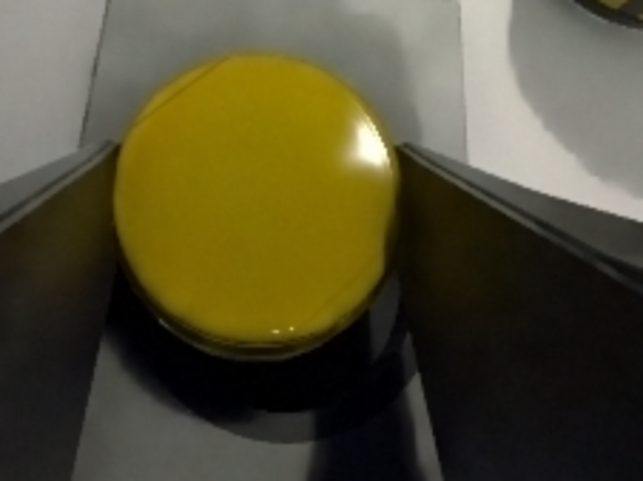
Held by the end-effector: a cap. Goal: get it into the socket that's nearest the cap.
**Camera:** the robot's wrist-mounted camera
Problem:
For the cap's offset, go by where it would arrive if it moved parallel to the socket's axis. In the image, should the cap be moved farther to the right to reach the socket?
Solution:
Yes

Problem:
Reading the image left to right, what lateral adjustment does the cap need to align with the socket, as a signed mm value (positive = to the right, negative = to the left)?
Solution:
+5.2 mm

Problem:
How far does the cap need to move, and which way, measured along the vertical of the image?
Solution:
4.5 mm toward the bottom

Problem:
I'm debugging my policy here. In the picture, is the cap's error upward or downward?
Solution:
Upward

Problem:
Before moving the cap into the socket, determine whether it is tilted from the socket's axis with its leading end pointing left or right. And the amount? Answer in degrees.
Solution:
8° right

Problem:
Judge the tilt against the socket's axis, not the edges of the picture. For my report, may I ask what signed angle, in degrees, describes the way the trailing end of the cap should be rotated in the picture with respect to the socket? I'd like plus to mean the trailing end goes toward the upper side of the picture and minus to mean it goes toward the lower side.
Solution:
-2°

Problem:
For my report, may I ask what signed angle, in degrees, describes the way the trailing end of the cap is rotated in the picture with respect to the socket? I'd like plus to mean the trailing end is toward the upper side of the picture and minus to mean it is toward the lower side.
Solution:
+2°
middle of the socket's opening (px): x=284, y=251
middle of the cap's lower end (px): x=255, y=214
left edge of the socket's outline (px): x=142, y=247
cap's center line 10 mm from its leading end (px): x=257, y=194
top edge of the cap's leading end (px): x=254, y=89
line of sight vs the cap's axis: 15°
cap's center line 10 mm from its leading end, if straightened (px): x=267, y=197
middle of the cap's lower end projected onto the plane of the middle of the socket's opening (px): x=251, y=219
